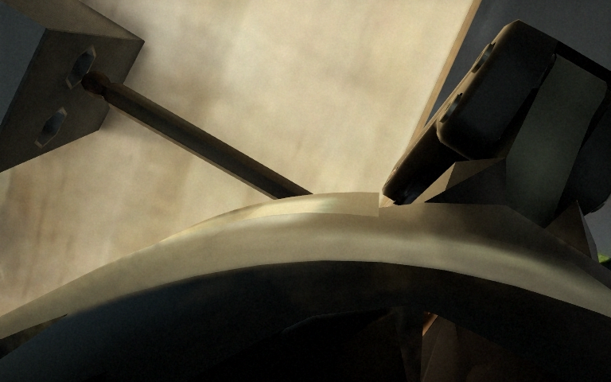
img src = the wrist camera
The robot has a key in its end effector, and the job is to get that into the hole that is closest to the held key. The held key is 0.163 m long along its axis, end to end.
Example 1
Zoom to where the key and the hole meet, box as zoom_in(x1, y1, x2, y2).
zoom_in(50, 20, 190, 160)
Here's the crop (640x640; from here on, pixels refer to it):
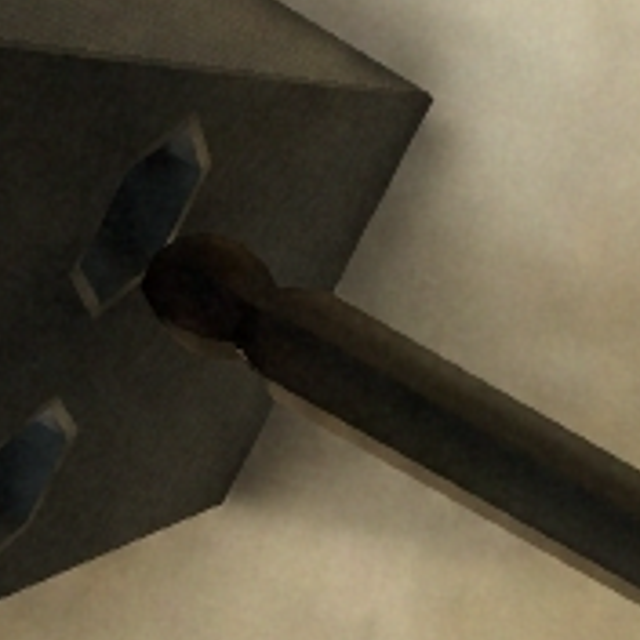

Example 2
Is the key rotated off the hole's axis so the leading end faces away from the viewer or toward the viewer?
Away

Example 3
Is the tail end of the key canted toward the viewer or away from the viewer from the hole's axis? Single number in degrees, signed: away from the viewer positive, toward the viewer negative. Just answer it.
-3.8

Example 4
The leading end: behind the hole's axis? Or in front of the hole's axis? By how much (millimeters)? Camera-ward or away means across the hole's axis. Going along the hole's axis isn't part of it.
3.2 mm behind

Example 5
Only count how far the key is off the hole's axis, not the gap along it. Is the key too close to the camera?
No.

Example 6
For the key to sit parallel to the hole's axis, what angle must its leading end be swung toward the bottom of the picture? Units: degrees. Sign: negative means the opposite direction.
0.0

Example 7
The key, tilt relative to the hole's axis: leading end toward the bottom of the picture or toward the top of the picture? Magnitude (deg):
0.0°

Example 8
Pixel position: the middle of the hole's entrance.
[143, 216]

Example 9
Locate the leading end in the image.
[164, 268]

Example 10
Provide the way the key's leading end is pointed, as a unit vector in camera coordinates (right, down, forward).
[-0.85, -0.50, -0.15]

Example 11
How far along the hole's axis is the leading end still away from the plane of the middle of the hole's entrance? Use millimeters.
2.0 mm

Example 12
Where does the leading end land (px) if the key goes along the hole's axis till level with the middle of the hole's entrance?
[138, 253]
